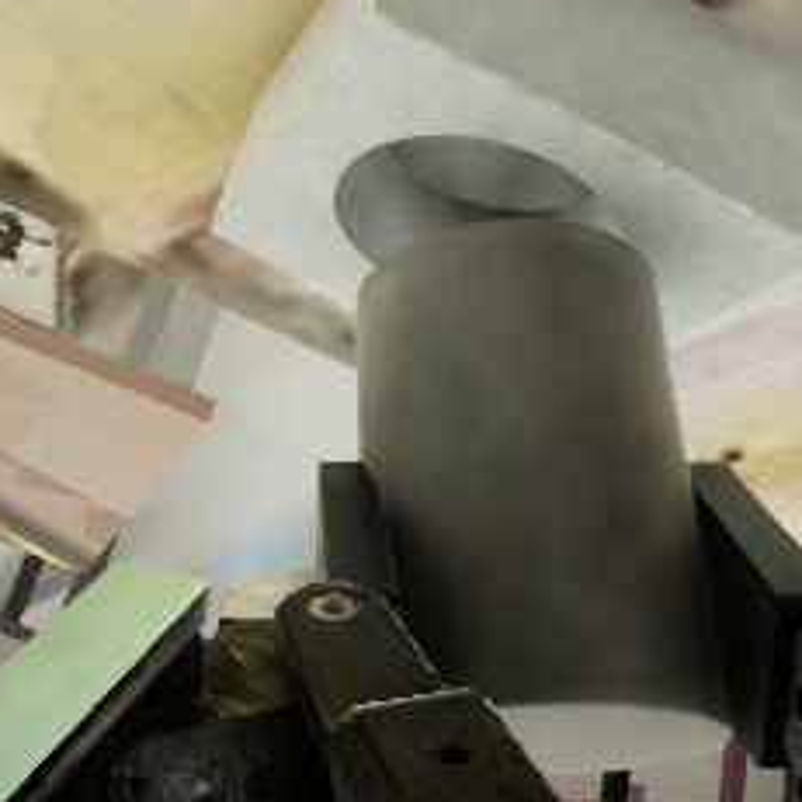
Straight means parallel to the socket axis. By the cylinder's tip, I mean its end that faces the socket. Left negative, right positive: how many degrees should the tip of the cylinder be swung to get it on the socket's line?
15°

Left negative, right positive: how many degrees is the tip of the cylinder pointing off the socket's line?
-15°

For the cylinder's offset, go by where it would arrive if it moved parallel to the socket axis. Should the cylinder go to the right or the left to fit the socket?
It should go to the left.

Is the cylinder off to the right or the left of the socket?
It's off to the right.

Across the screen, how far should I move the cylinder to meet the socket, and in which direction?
6.7 mm to the left
